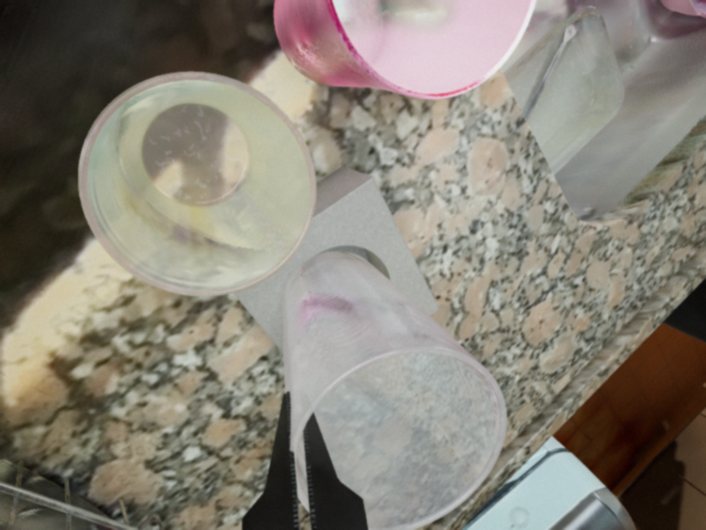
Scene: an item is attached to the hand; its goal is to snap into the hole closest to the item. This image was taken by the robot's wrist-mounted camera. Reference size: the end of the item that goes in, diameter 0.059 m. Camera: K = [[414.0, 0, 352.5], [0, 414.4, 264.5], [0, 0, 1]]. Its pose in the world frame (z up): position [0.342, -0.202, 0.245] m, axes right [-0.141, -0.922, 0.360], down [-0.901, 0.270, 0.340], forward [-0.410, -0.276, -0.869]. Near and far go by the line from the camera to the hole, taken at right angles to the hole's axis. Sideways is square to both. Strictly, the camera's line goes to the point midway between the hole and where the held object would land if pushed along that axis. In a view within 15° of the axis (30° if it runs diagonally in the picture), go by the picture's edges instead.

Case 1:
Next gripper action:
Swing the item's back end 5° right and 7° away from the camera, pivoting on its leading end. Move the item 3.8 mm right and 5.9 mm away from the camera. Then guide it straight in.
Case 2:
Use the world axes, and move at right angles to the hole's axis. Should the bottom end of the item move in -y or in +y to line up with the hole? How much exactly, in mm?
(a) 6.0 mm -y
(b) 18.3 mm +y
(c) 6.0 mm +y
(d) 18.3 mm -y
a
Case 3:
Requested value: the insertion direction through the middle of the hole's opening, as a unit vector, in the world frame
[0.00, 0.00, -1.00]
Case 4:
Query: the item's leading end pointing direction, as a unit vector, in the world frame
[-0.07, -0.13, -0.99]
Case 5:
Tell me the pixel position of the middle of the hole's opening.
[341, 297]
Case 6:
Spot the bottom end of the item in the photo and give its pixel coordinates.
[333, 298]
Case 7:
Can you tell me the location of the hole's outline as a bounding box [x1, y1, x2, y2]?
[288, 245, 390, 345]
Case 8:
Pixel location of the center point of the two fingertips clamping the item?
[294, 386]
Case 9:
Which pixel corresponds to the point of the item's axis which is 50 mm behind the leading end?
[354, 343]
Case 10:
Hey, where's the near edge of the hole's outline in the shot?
[310, 258]
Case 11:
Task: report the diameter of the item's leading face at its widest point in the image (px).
101 px
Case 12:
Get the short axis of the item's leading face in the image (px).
91 px
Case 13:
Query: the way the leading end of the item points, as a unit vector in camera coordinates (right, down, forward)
[-0.23, -0.31, 0.92]
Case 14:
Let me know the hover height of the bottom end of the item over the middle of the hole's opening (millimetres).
5.3 mm
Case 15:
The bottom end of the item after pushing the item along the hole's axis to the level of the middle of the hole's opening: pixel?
[330, 294]
